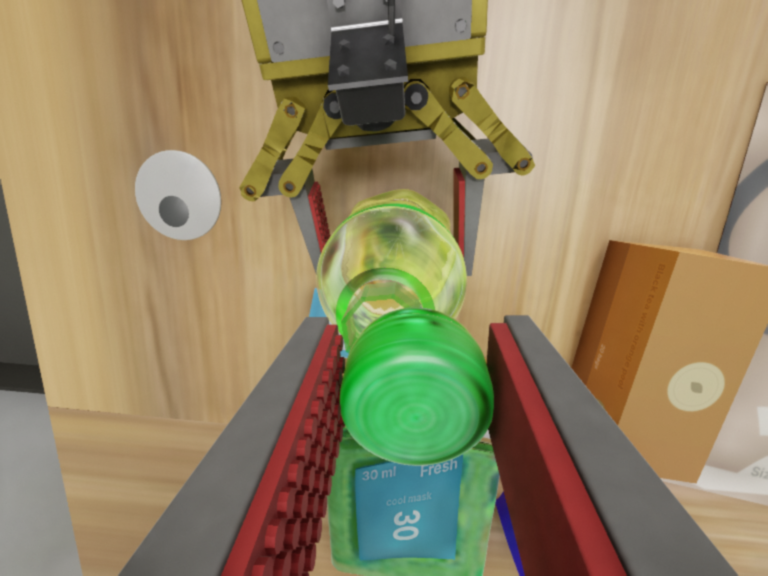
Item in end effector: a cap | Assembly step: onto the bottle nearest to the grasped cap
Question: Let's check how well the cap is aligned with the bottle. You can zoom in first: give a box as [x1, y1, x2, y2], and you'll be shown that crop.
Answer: [280, 220, 550, 490]
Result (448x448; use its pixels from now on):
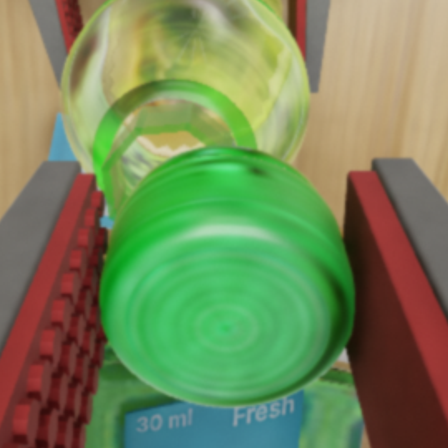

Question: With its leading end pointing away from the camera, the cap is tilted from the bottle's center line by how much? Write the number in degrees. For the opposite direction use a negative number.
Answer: -10

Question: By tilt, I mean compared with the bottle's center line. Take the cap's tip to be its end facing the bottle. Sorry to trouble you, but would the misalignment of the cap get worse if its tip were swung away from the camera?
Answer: No

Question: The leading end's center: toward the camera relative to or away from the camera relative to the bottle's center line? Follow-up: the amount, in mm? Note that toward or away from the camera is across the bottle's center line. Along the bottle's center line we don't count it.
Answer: toward, 4 mm

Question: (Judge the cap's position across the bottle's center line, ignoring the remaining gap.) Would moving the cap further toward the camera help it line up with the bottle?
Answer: No

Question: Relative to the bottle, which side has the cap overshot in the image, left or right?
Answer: Right

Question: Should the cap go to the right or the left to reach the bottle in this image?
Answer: The left
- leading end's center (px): (223, 234)
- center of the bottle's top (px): (169, 188)
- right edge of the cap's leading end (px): (328, 241)
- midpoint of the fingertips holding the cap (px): (225, 255)
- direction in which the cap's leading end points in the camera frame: [0.06, -0.45, 0.89]
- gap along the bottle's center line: 24 mm
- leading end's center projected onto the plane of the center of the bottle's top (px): (221, 170)
